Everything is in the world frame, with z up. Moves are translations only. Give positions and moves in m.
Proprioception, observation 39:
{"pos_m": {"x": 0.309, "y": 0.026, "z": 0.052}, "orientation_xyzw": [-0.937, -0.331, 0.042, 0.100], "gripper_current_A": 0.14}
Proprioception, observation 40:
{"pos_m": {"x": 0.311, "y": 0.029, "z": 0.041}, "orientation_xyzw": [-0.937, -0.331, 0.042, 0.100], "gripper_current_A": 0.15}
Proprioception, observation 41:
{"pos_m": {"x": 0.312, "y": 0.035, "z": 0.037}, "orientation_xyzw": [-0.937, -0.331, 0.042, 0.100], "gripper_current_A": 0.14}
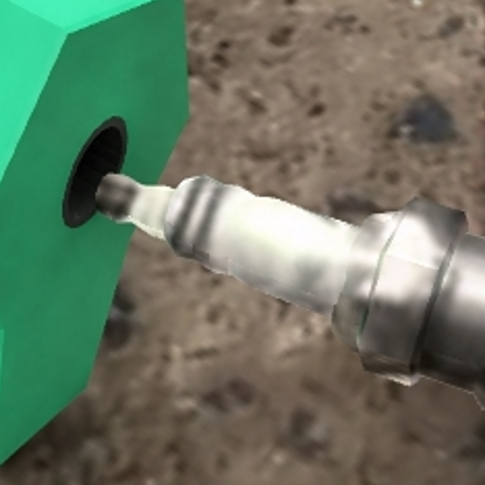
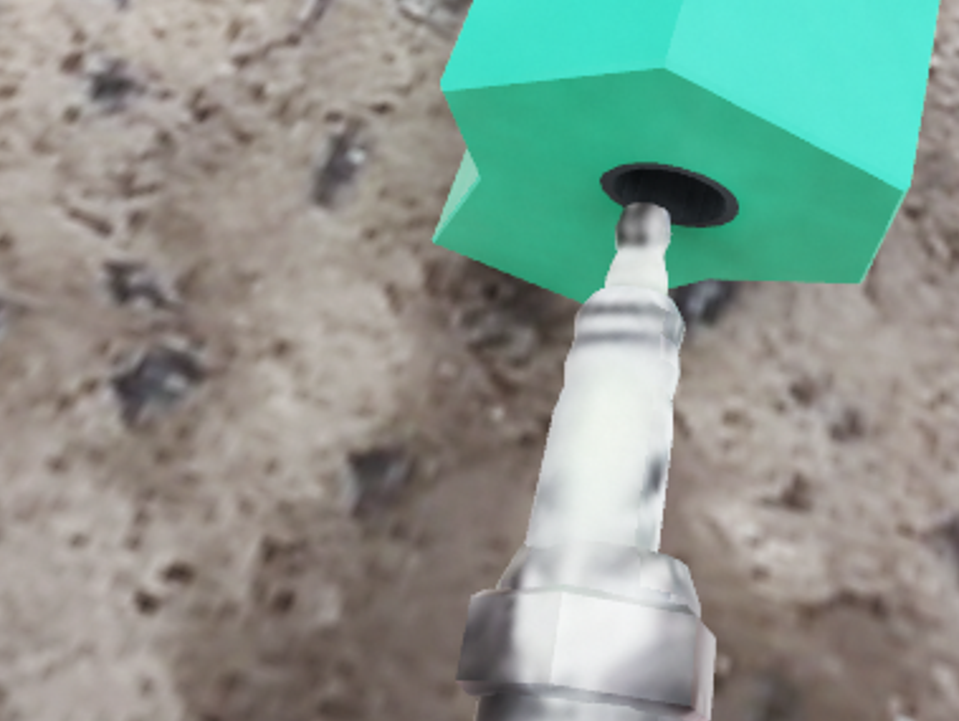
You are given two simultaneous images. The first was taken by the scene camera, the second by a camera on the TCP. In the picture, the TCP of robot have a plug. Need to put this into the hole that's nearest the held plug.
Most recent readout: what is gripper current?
0.14 A
